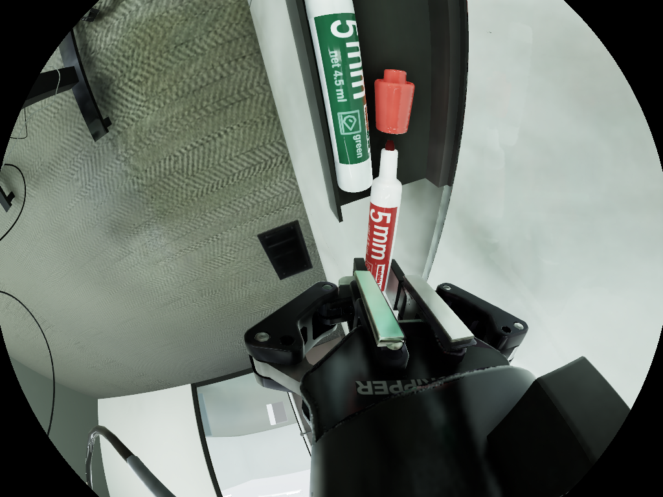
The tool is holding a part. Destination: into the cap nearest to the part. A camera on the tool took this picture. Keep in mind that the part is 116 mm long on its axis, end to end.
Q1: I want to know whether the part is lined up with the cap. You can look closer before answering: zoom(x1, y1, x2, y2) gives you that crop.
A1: zoom(340, 90, 440, 190)
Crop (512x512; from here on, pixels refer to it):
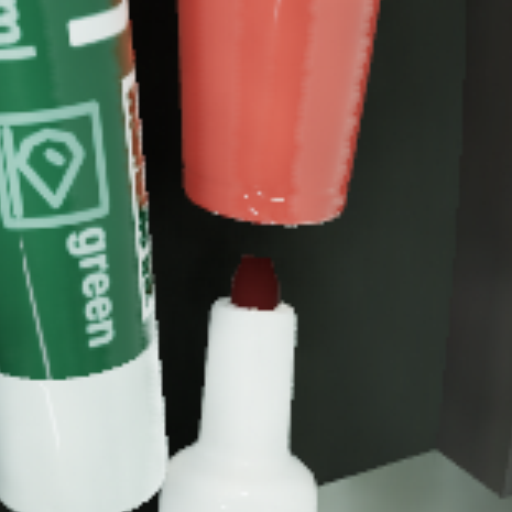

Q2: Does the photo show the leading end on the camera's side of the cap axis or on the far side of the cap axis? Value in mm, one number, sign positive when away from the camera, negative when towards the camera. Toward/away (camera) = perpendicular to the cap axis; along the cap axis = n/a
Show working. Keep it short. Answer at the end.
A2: Leading end at [257, 257], cap at [263, 199]
Gap along the axis ≈ 7.4 mm
Pushed straight in, it lands at [262, 190]
Its miss has a component of 8.9 px away from the camera
Scale that way ≈ 3.06 px/mm
Offset = 8.9 / 3.06 = 2.9 mm
=> 2.9

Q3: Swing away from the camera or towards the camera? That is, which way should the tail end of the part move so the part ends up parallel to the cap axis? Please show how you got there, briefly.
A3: Leading end at [257, 257]
20 mm back along its center line: [243, 440]
If it were straight, that would be at [241, 424]
The difference has a component of 19.4 px towards the camera
At about 4.47 px/mm, that's 19.4 / 4.47 = 4.3 mm
Its tail end leans asin(4.3 / 20) = 12° that way, so its leading end points away from the camera
=> Away

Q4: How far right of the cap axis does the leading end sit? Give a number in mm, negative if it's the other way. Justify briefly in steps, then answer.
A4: Leading end at [257, 257], cap at [263, 199]
Gap along the axis ≈ 7.4 mm
Pushed straight in, it lands at [262, 190]
Its miss has a component of 2.0 px left
Scale that way ≈ 10.31 px/mm
Offset = 2.0 / 10.31 = 0.2 mm
=> -0.2

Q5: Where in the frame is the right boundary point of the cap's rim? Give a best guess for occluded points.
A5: [334, 208]

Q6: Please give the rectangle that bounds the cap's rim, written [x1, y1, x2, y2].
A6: [194, 177, 334, 223]

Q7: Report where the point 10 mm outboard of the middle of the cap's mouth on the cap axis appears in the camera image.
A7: [256, 291]

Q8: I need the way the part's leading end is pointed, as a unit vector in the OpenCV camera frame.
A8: [-0.02, -0.81, -0.58]

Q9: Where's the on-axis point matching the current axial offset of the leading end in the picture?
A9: [258, 267]
